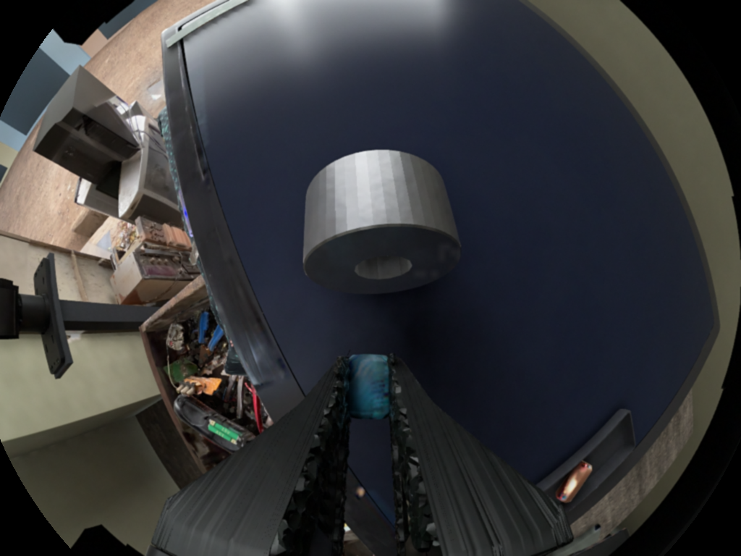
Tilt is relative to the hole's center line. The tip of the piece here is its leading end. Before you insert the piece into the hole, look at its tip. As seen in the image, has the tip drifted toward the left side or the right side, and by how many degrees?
The right side, 5 degrees
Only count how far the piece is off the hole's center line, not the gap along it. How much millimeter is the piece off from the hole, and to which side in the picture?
7.7 mm to the left
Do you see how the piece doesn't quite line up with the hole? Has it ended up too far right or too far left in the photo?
It's ended up too far left.
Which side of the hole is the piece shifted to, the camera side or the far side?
The far side, 7.2 mm.
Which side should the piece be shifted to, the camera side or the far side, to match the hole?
The camera side, 7.2 mm.
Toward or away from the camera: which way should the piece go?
Toward the camera
